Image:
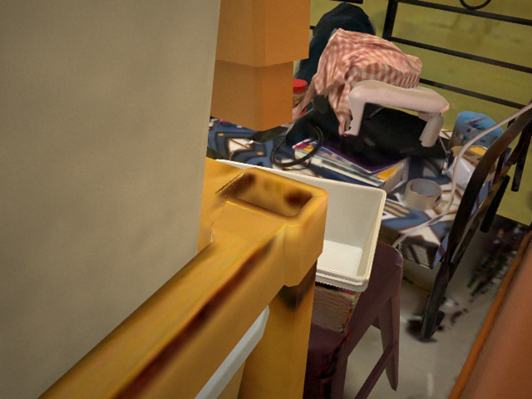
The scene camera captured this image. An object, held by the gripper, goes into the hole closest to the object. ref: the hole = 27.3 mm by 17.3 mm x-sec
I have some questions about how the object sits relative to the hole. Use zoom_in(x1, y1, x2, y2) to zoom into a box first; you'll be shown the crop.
zoom_in(100, 0, 380, 280)
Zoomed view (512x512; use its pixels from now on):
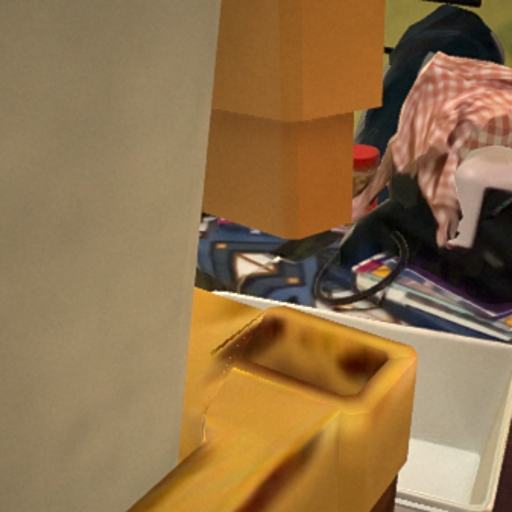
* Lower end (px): (275, 215)
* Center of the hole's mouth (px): (313, 355)
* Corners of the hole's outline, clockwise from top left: (233, 355), (280, 316), (394, 354), (352, 399)
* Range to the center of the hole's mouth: 14.7 cm
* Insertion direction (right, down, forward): [0.00, 0.82, 0.58]
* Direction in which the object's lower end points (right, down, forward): [0.01, 0.88, 0.47]
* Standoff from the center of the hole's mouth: 0.0283 m
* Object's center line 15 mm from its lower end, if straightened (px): (273, 132)
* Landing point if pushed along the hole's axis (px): (278, 344)
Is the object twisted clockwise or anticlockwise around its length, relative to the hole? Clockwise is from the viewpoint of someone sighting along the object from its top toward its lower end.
Clockwise
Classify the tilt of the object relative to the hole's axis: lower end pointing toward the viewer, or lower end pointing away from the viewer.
Toward
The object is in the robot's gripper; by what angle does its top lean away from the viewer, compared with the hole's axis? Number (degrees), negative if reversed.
+7
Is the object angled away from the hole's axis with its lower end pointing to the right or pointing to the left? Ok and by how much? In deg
0°
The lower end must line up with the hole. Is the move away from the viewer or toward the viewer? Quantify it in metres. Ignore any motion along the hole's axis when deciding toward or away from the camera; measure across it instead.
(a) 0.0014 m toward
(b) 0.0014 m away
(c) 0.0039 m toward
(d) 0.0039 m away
c
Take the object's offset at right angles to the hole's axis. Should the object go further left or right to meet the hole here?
right
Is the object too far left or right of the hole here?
left
